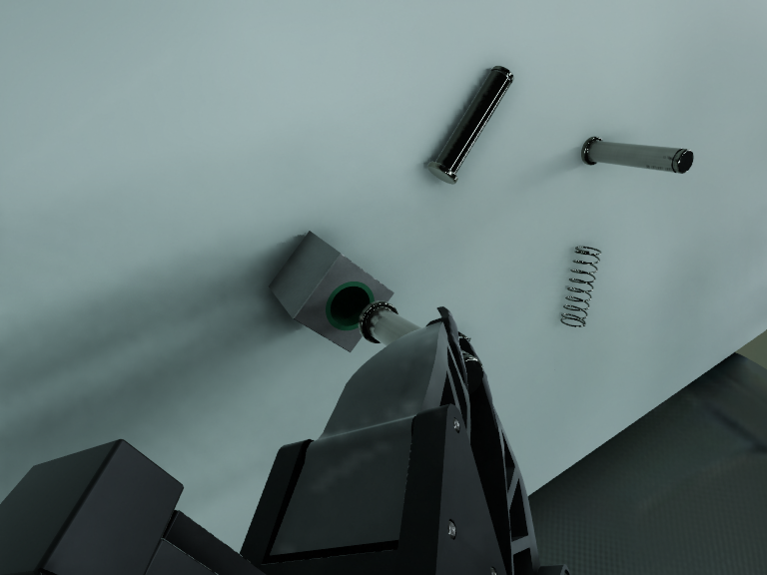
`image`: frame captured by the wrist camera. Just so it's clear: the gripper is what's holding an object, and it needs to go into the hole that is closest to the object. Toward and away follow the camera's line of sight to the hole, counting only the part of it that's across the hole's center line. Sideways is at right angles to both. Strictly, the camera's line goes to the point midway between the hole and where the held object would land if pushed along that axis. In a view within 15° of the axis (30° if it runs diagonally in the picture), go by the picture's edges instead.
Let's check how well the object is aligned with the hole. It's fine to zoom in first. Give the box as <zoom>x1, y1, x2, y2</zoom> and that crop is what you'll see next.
<zoom>300, 240, 430, 370</zoom>
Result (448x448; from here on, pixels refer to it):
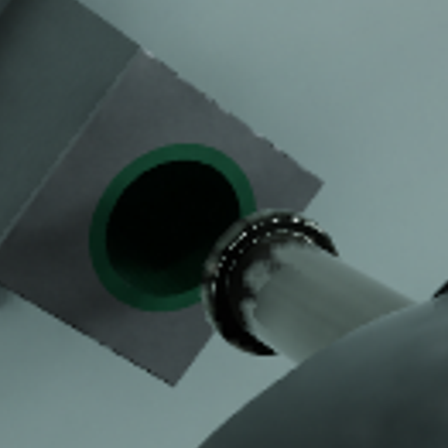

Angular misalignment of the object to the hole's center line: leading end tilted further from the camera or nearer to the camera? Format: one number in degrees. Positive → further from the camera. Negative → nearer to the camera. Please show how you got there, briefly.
Leading end at (266, 279)
10 mm back along its center line: (306, 304)
If it were straight, that would be at (307, 315)
The difference has a component of 7.3 px nearer to the camera
At about 7.55 px/mm, that's 7.3 / 7.55 = 1.0 mm
Its rear end leans asin(1.0 / 10) = 6° that way, so its leading end points further from the camera
=> 6

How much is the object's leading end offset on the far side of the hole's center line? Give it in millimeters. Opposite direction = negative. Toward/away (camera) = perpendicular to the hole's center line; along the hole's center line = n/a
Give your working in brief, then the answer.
Leading end at (266, 279), hole at (174, 229)
Gap along the axis ≈ 20.5 mm
Pushed straight in, it lands at (193, 214)
Its miss has a component of 3.9 px further from the camera
Scale that way ≈ 7.01 px/mm
Offset = 3.9 / 7.01 = 0.6 mm
=> 0.6

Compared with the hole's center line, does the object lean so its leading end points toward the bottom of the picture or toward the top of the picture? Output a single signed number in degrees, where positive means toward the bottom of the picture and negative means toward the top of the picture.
5
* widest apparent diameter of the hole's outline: 147 px
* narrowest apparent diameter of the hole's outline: 124 px
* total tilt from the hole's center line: 7°
